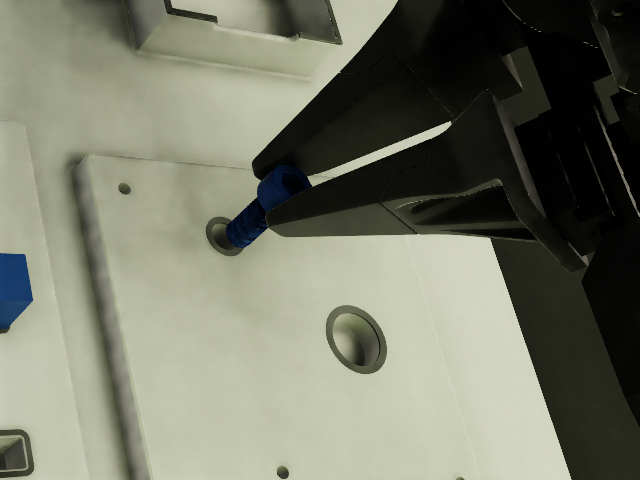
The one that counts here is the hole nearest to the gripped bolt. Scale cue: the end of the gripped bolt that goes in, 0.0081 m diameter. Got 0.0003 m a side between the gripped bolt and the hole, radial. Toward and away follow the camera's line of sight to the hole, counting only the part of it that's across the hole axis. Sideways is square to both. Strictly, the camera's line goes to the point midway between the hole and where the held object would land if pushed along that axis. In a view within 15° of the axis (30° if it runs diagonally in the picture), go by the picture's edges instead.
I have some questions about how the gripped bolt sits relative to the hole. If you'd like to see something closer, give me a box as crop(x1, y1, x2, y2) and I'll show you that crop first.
crop(190, 190, 340, 340)
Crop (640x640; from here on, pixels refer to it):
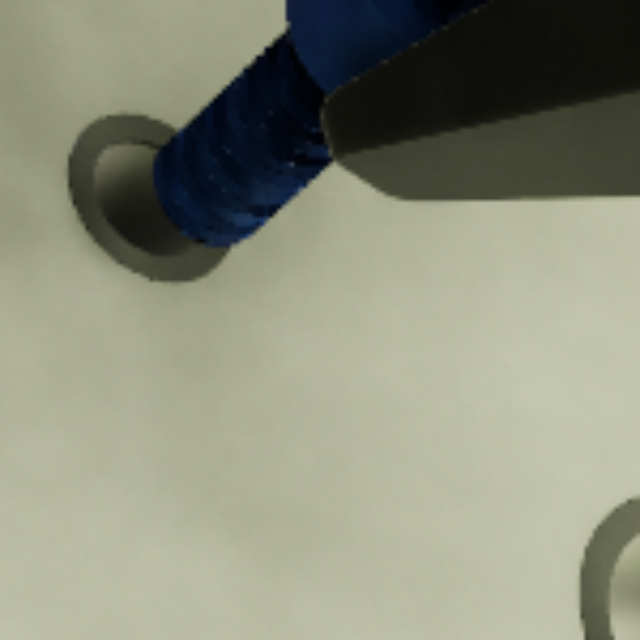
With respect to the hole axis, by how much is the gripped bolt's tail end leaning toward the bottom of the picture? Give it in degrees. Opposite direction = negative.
-1
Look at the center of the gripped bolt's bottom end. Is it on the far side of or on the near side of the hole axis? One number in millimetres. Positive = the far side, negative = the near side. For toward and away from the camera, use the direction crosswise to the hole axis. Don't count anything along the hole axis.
-5
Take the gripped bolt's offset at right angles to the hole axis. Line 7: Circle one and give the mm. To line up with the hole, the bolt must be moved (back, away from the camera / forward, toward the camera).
Back, away from the camera, 5 mm
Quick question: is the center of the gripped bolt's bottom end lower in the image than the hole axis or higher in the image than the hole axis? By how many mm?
Lower, 2 mm
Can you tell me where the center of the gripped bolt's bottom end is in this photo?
(202, 196)
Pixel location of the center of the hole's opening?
(151, 197)
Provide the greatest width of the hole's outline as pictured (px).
133 px
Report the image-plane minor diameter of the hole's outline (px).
96 px
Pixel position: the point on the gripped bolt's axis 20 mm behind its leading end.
(366, 42)
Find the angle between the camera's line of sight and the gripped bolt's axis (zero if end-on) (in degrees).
44°
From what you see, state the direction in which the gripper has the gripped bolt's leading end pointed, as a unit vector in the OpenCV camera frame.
[-0.56, 0.47, 0.68]
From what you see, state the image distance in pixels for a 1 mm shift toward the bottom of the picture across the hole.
15.1
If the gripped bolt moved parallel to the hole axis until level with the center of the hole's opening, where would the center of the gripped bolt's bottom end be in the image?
(131, 259)
